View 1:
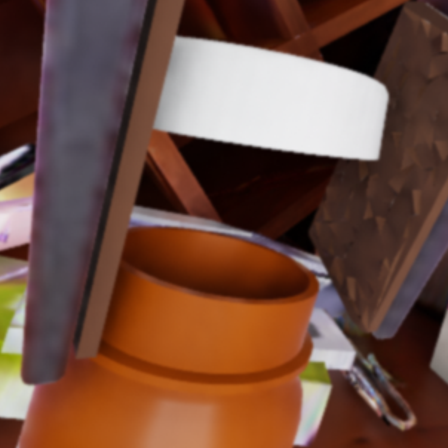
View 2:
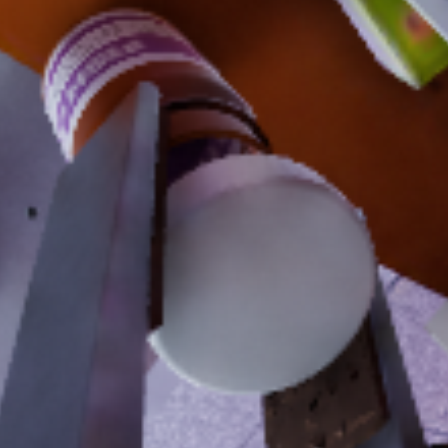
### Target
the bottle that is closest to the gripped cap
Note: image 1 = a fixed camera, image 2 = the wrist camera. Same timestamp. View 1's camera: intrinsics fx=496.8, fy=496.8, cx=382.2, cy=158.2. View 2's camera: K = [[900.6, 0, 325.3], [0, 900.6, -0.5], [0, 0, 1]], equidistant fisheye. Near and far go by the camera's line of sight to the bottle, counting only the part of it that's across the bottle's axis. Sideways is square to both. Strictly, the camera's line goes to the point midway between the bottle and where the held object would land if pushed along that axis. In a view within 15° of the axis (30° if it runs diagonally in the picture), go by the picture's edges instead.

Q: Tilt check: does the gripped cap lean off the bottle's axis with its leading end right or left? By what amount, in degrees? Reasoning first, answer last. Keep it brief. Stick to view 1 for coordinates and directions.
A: Leading end at (255, 138)
10 mm back along its center line: (265, 71)
If it were straight, that would be at (274, 74)
The difference has a component of 9.1 px left
At about 7.03 px/mm, that's 9.1 / 7.03 = 1.3 mm
Its rear end leans asin(1.3 / 10) = 7° that way, so its leading end points right
Answer: Right, 7 deg

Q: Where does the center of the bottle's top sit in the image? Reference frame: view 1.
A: (218, 260)

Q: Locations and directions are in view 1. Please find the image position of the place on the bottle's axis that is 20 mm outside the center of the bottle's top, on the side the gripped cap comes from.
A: (256, 130)

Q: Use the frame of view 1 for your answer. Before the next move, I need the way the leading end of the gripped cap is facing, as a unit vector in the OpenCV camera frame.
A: [-0.16, 0.99, 0.04]

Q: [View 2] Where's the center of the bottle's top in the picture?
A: (204, 210)

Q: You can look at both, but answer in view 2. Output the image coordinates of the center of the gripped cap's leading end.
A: (244, 263)

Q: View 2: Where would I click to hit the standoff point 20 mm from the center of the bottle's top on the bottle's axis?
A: (244, 268)

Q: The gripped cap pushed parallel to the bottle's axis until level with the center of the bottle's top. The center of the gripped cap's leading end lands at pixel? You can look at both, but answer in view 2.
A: (206, 209)

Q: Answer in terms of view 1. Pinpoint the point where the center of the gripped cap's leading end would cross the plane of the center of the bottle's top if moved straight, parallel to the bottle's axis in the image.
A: (219, 259)
